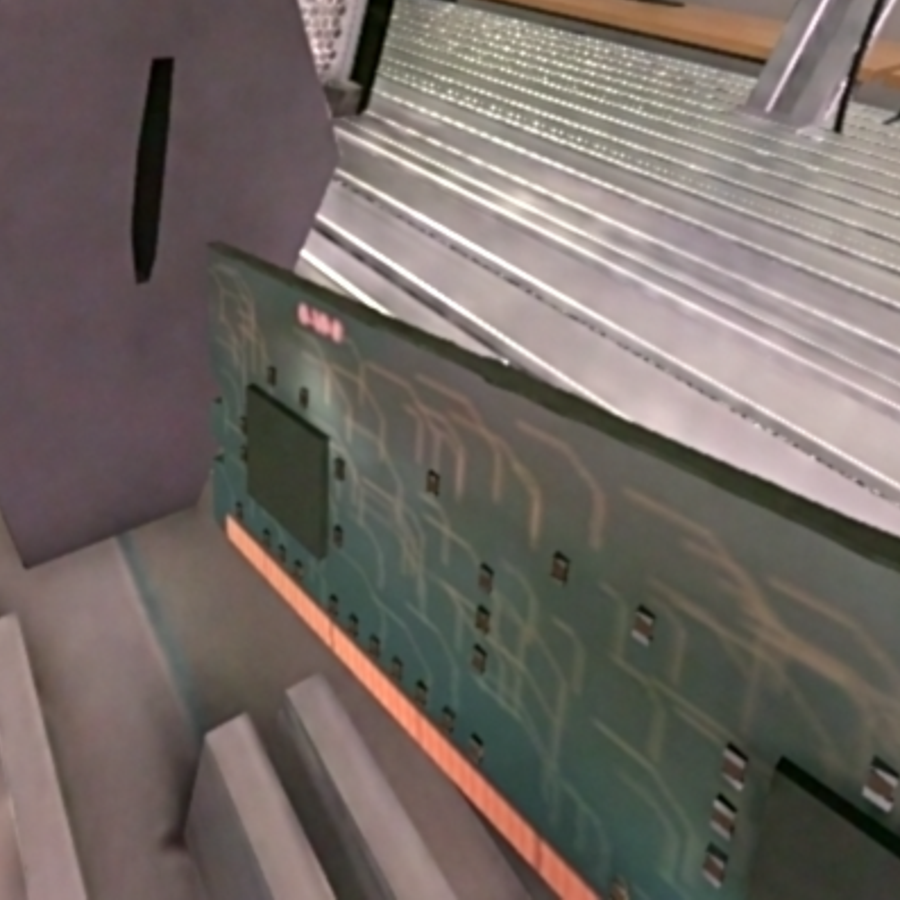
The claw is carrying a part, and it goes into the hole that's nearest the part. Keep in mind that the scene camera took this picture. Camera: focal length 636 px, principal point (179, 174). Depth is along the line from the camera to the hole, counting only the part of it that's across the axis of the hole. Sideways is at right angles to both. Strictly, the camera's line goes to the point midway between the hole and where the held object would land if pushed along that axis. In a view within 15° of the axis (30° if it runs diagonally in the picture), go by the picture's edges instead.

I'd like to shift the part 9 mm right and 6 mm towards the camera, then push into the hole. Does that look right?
Not yet. Swing the part's tail end 13° left and 9° away from the camera, pivoting on its leading end. Then make that move, and guide it straight in.
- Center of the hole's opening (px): (149, 180)
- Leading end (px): (215, 387)
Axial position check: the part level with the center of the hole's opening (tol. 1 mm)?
No
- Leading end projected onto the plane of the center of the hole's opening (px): (120, 252)
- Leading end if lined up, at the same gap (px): (259, 296)
